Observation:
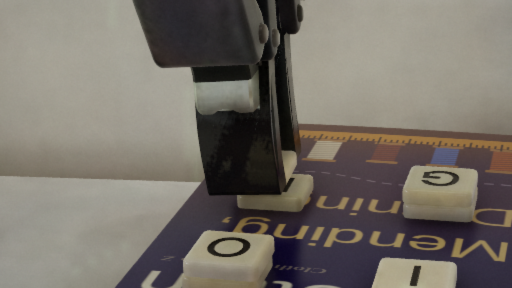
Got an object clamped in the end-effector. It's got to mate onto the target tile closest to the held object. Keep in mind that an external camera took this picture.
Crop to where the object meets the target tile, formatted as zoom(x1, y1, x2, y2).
zoom(130, 70, 340, 280)
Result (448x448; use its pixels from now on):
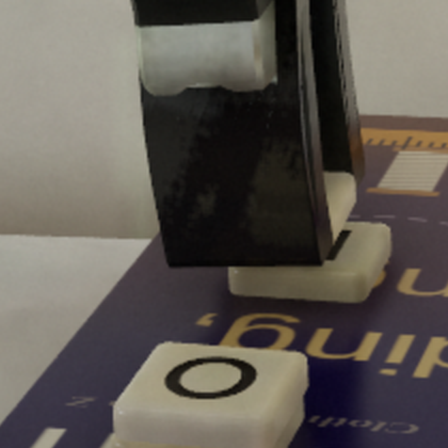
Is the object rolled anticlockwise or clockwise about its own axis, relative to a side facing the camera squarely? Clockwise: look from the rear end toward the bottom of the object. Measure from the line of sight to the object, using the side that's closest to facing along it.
Clockwise
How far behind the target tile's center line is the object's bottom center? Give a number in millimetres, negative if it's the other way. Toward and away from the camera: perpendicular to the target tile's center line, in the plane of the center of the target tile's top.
1.5
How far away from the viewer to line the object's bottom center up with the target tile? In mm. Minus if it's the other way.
-1.5
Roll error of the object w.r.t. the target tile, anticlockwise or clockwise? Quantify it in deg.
Anticlockwise, 2°
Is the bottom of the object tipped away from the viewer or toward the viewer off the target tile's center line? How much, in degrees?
0°
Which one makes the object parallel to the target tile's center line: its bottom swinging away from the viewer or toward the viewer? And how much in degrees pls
0°
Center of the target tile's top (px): (310, 243)
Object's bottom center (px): (276, 222)
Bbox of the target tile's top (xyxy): [224, 214, 393, 274]
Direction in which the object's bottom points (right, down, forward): [0.05, 0.94, 0.34]
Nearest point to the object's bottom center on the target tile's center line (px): (309, 224)
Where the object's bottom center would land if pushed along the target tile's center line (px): (277, 240)
